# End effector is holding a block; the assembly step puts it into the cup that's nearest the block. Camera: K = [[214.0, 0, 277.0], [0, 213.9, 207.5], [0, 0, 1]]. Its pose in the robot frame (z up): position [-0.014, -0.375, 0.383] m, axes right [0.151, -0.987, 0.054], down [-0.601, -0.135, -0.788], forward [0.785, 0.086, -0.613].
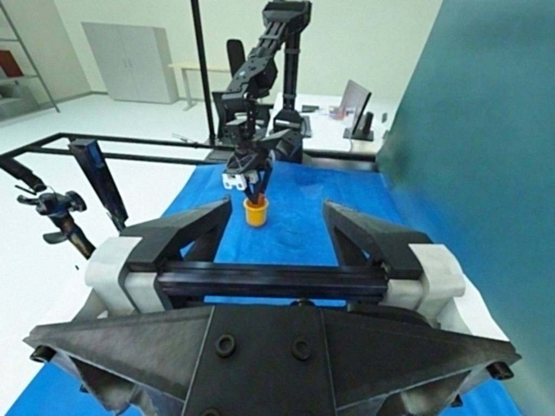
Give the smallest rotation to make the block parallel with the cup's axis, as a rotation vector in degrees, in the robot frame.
[-4, -1, 0]
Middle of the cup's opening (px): (256, 202)
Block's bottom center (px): (257, 203)
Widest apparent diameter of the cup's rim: 20 px
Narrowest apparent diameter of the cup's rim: 12 px
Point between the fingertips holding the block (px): (258, 200)
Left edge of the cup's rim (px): (245, 202)
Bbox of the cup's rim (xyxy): [246, 196, 266, 208]
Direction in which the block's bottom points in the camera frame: [-0.12, 0.79, 0.60]
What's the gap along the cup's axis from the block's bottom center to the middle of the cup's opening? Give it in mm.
Can't tell exactly from this far: roughly 0 to 29 mm. A closer look would help.
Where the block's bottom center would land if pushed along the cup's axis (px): (257, 204)
